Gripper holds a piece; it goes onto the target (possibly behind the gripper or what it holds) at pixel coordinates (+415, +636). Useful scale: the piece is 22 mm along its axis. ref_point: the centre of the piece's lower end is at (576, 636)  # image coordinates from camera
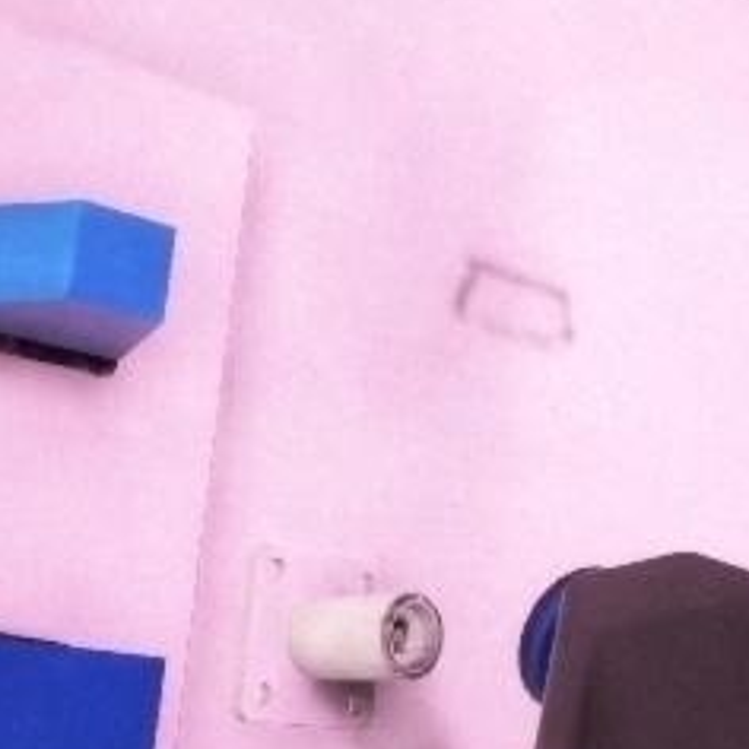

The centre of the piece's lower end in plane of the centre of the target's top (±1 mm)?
No

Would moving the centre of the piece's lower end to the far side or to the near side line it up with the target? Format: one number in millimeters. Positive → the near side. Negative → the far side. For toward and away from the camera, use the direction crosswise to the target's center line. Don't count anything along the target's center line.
0

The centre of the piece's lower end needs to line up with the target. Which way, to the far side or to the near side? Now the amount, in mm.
0 mm
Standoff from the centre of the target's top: 22 mm

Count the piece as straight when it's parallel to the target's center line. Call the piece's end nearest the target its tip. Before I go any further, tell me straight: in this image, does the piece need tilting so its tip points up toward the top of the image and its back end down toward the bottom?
No

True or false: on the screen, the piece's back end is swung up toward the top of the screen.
False
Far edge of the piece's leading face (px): (633, 640)
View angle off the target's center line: 43 degrees
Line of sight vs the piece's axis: 43 degrees
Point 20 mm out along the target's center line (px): (562, 633)
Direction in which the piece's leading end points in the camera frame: [-0.57, -0.12, 0.81]

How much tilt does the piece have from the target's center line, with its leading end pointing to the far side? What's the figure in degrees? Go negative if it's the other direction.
9

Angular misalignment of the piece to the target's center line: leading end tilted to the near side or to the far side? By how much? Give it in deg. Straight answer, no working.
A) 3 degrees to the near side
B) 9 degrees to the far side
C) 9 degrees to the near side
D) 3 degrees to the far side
B
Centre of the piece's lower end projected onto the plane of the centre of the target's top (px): (416, 639)
